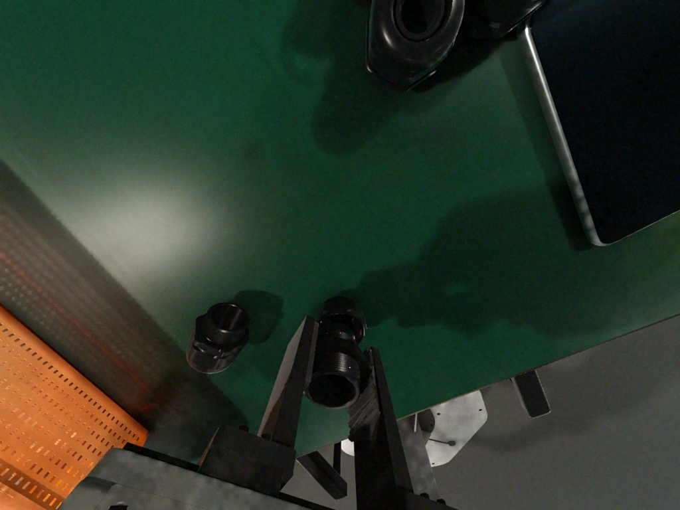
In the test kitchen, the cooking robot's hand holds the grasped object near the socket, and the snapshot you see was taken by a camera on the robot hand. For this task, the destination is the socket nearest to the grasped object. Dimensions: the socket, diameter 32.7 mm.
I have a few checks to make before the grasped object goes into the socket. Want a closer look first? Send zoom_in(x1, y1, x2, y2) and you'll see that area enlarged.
zoom_in(260, 260, 410, 410)
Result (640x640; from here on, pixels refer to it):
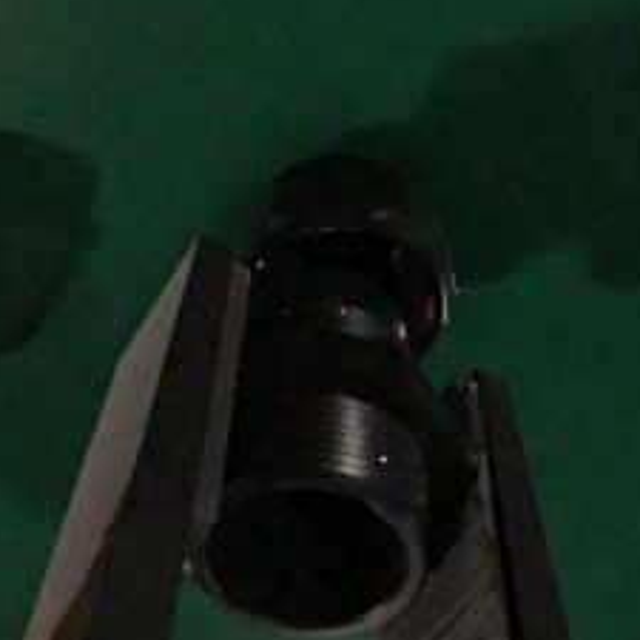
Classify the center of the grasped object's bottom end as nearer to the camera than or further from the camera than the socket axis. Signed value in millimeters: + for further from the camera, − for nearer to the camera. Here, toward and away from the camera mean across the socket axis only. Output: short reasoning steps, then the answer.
Leading end at (323, 313), socket at (339, 309)
Gap along the axis ≈ 5.3 mm
Pushed straight in, it lands at (324, 293)
Its miss has a component of 14.8 px nearer to the camera
Scale that way ≈ 4.62 px/mm
Offset = 14.8 / 4.62 = 3.2 mm
Answer: -3.2
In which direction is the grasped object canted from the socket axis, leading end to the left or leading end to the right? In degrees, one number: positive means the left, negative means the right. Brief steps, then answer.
Leading end at (323, 313)
30 mm back along its center line: (312, 461)
If it were straight, that would be at (314, 451)
The difference has a component of 1.0 px to the left
At about 6.91 px/mm, that's 1.0 / 6.91 = 0.1 mm
Its rear end leans asin(0.1 / 30) = 0° that way
Answer: 0
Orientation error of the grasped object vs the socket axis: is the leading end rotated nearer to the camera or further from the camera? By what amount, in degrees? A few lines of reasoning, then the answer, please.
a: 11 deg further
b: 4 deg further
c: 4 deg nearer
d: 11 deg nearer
If it were straight, the grasped object would be seen about 39° from end-on
It's seen about 43° from end-on
Its rear end leans 43 - 39 = 4° further from the camera, so its leading end points nearer to the camera
Answer: c
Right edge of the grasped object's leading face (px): (388, 317)
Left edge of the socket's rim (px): (247, 304)
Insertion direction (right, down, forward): [0.03, -0.35, 0.94]
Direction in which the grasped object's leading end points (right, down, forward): [0.03, -0.41, 0.91]
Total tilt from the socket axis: 4 deg
